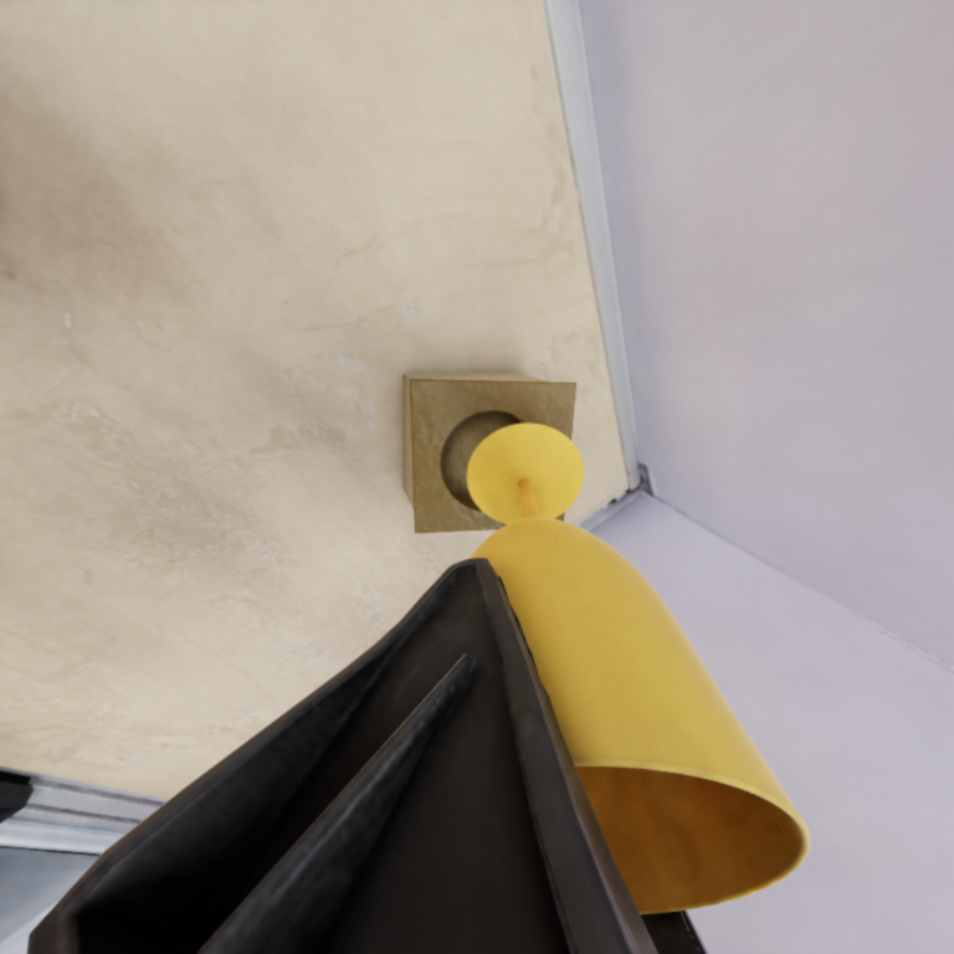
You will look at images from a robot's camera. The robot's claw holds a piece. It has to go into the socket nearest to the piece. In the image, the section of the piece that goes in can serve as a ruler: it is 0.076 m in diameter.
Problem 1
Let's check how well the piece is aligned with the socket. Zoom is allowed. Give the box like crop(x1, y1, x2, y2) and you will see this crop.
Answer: crop(360, 280, 860, 780)
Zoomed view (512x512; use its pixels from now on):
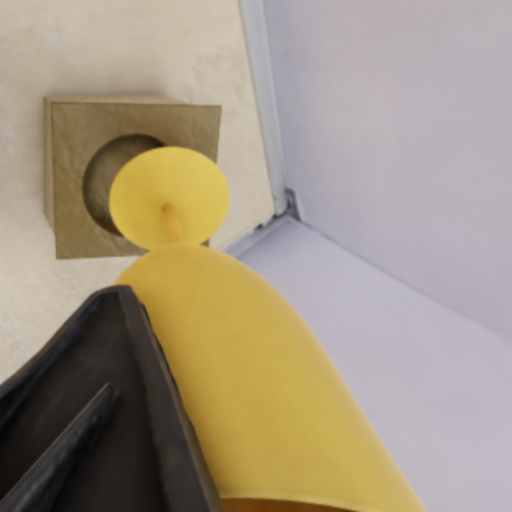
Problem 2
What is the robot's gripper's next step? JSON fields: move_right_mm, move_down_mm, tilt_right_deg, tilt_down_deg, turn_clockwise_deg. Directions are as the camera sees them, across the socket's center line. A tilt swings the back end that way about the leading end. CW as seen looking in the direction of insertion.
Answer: {"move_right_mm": -13.7, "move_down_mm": -1.8, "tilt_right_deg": 12, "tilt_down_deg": -14, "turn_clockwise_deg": 0}
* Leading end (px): (168, 202)
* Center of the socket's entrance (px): (135, 187)
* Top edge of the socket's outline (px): (136, 133)
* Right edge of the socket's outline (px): (186, 186)
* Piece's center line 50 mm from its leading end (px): (174, 249)
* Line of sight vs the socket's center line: 16.6 degrees
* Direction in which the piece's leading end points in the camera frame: [0.06, -0.48, 0.88]
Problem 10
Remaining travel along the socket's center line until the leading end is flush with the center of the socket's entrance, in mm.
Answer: Hard to tell from this far: roughly 24 to 50 mm. A closer look would settle it.
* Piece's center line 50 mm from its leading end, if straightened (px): (196, 228)
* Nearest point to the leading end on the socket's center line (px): (147, 200)
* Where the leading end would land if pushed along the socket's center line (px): (153, 189)
